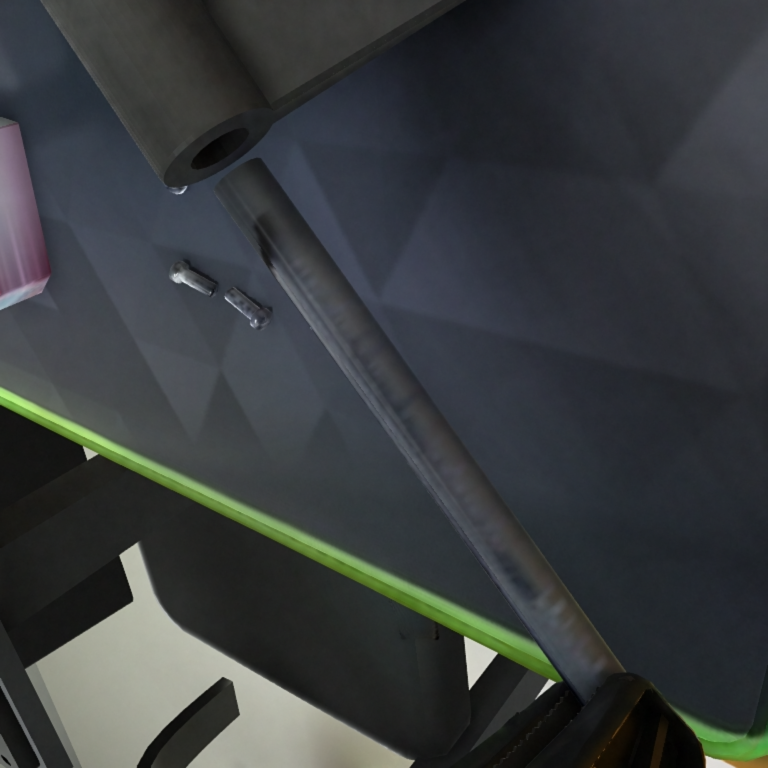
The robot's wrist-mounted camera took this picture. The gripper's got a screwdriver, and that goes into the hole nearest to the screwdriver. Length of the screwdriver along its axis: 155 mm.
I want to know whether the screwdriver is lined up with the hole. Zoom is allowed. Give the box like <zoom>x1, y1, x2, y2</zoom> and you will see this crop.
<zoom>90, 130, 410, 450</zoom>
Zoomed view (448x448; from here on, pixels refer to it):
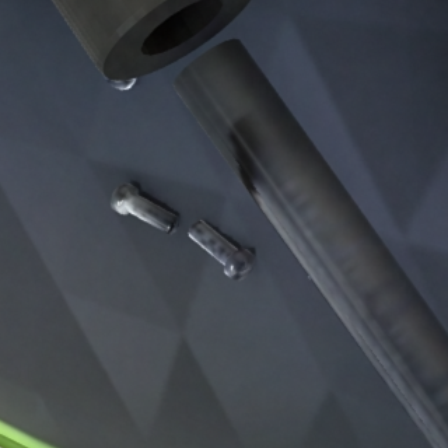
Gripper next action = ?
Tilt the screwdriver's rear end 2° to the left, pivoting on its leading end. Move the screwdriver 4.7 mm nearer to the camera. Then guide it straight in.
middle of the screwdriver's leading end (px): (206, 63)
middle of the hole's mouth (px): (182, 26)
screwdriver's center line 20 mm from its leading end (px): (340, 250)
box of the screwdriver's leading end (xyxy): [172, 38, 239, 88]
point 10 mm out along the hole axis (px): (249, 127)
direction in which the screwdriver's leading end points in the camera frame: [-0.58, -0.81, -0.05]
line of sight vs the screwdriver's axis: 75°
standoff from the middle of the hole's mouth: 2.4 mm
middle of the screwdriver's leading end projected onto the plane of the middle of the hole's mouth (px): (191, 40)
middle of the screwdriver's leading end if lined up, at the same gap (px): (198, 50)
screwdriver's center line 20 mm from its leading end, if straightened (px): (333, 254)
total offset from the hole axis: 4.7 mm
